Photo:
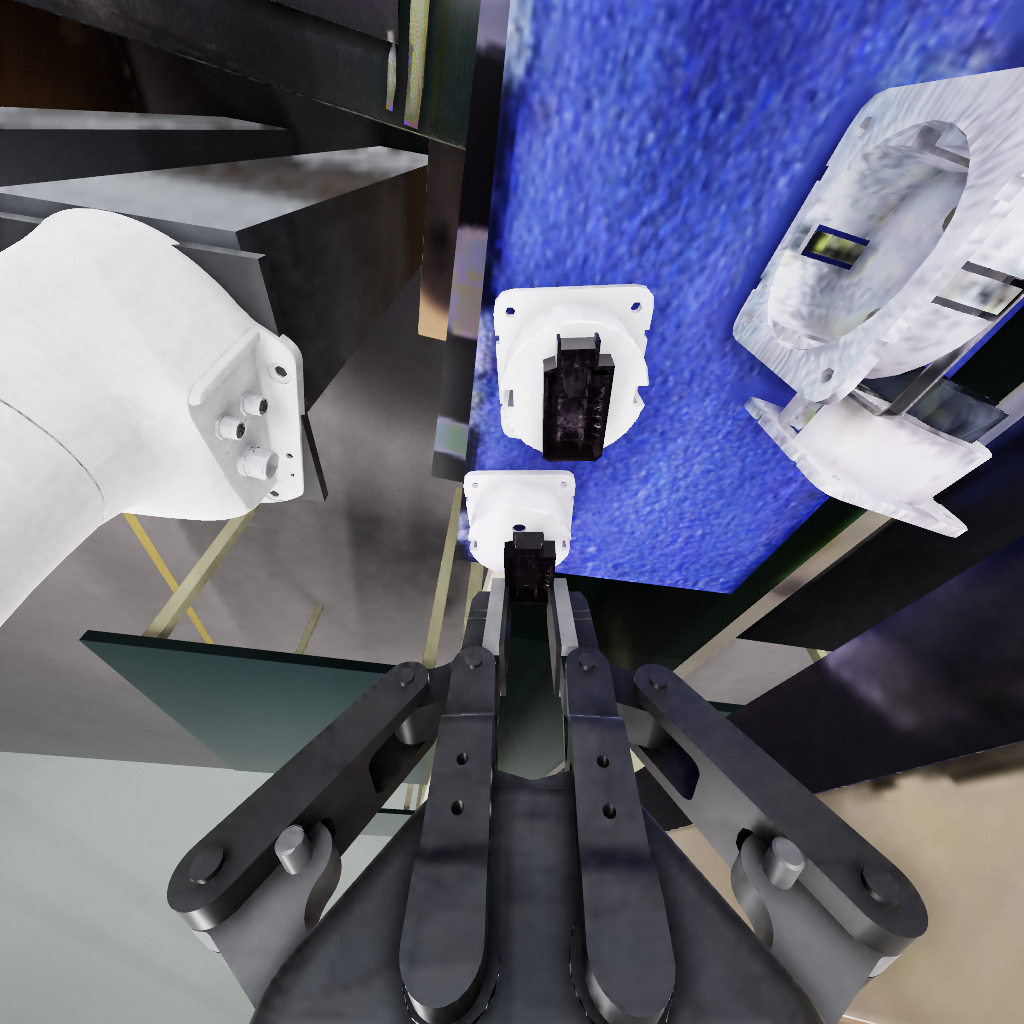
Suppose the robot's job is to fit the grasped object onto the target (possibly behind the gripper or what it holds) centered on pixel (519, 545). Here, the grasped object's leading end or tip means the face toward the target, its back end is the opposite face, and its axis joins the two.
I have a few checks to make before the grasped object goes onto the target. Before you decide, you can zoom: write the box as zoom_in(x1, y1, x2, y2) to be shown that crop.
zoom_in(360, 410, 610, 660)
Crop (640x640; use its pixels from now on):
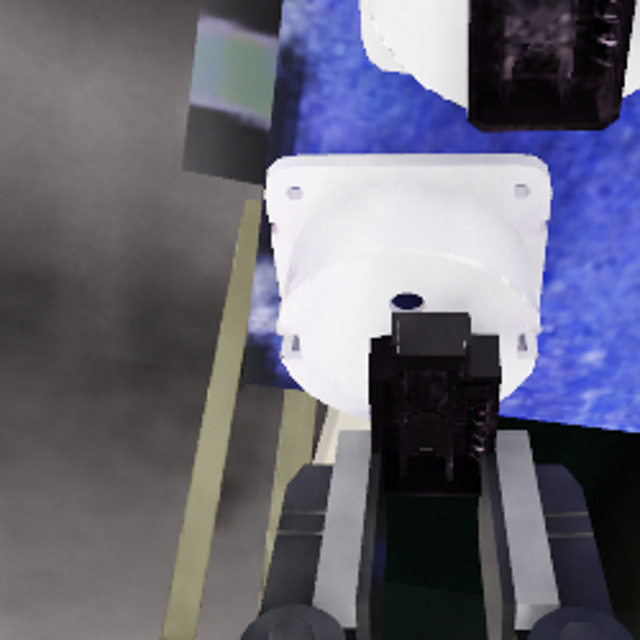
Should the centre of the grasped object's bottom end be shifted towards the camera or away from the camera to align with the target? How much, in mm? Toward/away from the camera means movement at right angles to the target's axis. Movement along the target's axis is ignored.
4.8 mm away
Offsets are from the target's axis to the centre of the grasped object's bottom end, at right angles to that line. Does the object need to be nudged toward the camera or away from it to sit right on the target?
Away from it
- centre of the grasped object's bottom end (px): [433, 389]
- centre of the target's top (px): [408, 346]
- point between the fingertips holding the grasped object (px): [433, 507]
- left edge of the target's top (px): [275, 346]
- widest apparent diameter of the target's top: 262 px
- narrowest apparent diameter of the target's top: 174 px
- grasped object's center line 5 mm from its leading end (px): [433, 418]
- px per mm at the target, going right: 6.4
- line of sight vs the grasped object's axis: 52 degrees
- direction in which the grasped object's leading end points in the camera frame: [0.03, -0.71, 0.71]
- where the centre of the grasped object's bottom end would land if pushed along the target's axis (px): [432, 326]
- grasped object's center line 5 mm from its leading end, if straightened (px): [433, 417]
